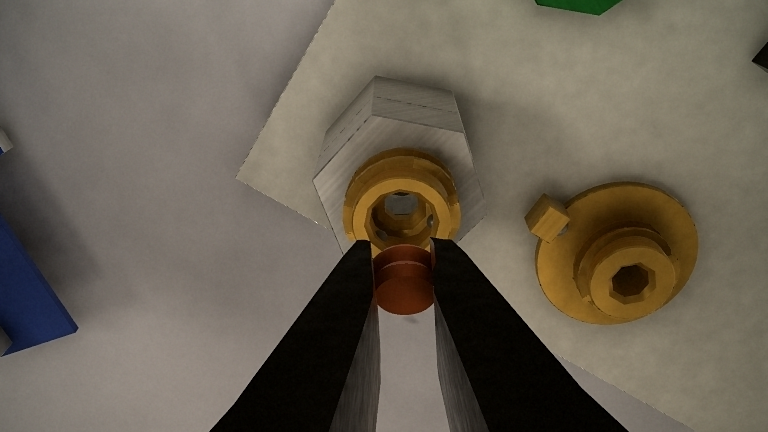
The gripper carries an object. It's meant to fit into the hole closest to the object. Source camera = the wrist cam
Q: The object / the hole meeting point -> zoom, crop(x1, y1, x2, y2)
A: crop(280, 100, 490, 310)
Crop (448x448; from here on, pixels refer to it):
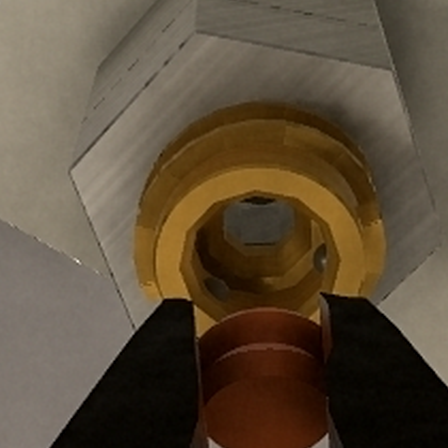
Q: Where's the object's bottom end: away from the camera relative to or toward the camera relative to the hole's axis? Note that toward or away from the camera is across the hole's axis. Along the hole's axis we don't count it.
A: Toward
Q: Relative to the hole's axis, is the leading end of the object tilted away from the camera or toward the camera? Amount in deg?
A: Toward, 18°
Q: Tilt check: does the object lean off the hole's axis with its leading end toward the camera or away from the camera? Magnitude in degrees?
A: Toward, 18°
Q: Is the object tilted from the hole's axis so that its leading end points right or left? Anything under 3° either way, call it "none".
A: none
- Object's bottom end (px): [264, 350]
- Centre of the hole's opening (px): [260, 264]
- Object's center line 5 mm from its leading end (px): [266, 398]
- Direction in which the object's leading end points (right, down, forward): [-0.01, -0.69, 0.72]
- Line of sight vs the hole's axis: 26°
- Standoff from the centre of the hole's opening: 20 mm
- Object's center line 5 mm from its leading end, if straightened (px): [265, 383]
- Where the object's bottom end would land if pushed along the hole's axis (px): [261, 245]
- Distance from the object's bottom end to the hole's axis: 2 mm
